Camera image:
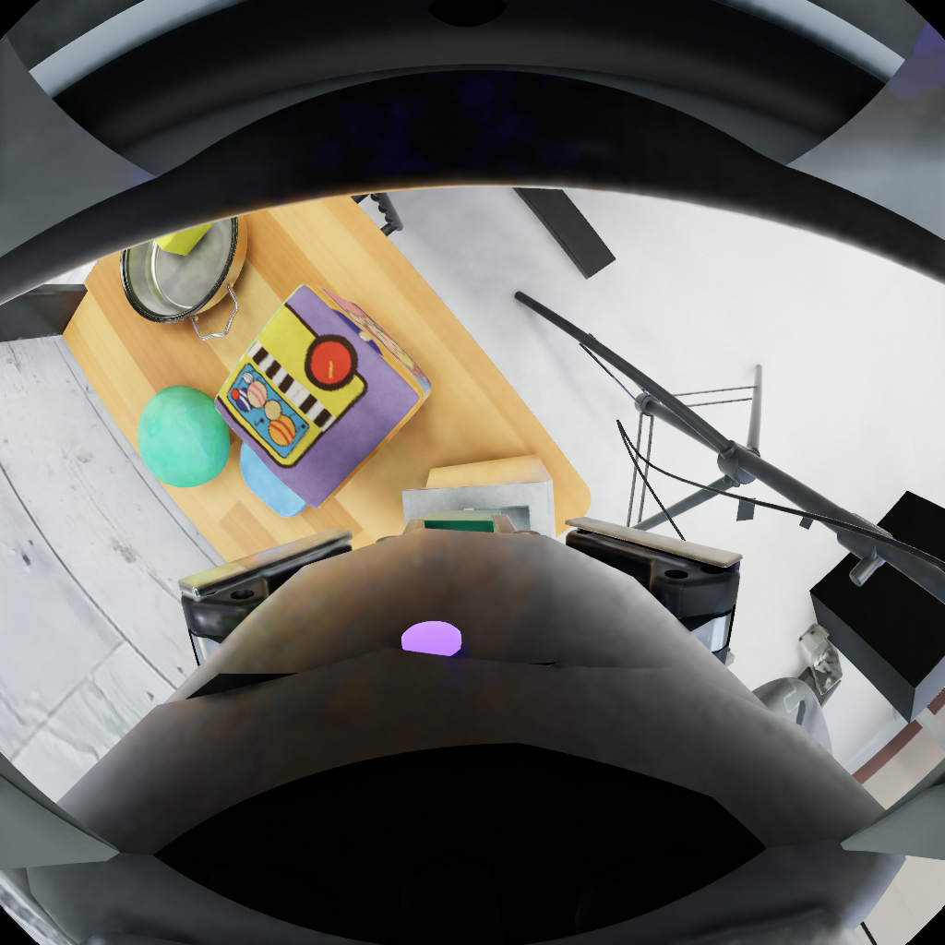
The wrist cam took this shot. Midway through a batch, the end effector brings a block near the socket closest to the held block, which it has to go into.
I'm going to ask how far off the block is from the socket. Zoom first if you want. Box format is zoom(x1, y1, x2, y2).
zoom(350, 460, 550, 660)
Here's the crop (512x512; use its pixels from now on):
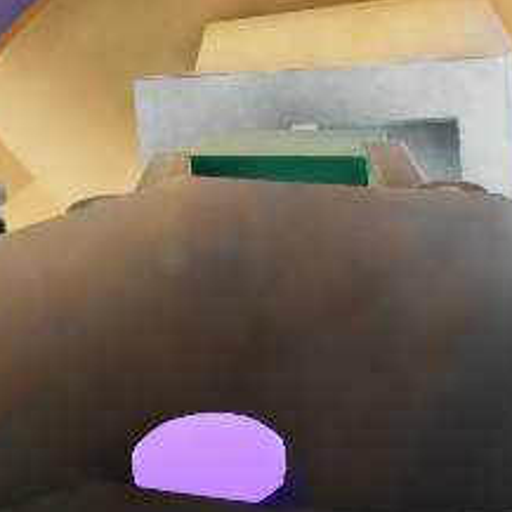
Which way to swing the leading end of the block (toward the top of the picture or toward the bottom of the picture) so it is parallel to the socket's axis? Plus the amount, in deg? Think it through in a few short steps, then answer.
Leading end at (307, 208)
10 mm back along its center line: (296, 221)
If it were straight, that would be at (292, 217)
The difference has a component of 3.1 px toward the bottom of the picture
At about 5.7 px/mm, that's 3.1 / 5.7 = 0.5 mm
Its tail end leans asin(0.5 / 10) = 3° that way, so its leading end points toward the top of the picture
So: down, 3 deg
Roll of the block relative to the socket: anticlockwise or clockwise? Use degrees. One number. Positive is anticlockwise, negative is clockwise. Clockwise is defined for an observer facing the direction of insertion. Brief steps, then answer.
Across its leading end, its midline runs from (227, 207) to (389, 209)
Matched to the socket, that would run from (227, 211) to (388, 204)
So it's rolled about 3° clockwise
So: -3
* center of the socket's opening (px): (379, 203)
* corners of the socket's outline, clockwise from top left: (291, 125), (458, 116), (468, 282), (303, 286)
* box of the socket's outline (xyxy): [291, 116, 468, 286]
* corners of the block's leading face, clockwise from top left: (224, 129), (387, 129), (390, 287), (230, 283)
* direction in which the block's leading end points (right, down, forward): [0.17, -0.07, 0.98]
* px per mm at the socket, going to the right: 5.4
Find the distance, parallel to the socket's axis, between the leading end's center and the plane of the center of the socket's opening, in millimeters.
Unclear when looking along the axis: probably 0 to 17 mm. A look from the side would help.
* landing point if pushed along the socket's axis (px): (313, 204)
